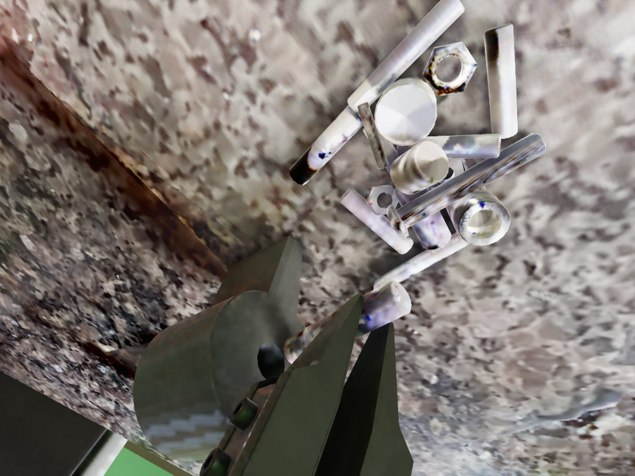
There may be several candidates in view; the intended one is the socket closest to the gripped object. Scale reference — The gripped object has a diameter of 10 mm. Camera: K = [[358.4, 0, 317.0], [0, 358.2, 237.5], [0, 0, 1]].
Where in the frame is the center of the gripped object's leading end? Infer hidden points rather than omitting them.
[293, 352]
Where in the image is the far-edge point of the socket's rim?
[283, 357]
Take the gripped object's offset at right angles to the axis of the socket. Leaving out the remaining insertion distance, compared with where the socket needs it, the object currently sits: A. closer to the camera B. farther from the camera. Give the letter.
B
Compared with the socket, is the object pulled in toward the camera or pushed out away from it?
Pushed out
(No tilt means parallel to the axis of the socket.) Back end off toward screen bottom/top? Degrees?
Toward screen top, 7°
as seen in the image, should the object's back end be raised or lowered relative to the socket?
it should be lowered.
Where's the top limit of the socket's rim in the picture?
[266, 342]
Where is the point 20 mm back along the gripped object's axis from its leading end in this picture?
[336, 329]
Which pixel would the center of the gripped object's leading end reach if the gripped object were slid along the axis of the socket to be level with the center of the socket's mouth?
[289, 353]
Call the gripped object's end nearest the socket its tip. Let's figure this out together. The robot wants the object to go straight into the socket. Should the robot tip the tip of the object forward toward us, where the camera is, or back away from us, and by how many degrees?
Forward toward us, 6 degrees.
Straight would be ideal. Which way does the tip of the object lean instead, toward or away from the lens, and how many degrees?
Away from the lens, 6°
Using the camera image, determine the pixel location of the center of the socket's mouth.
[271, 361]
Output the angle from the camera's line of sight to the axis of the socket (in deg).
48
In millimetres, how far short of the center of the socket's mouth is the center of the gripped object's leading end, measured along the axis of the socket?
2 mm
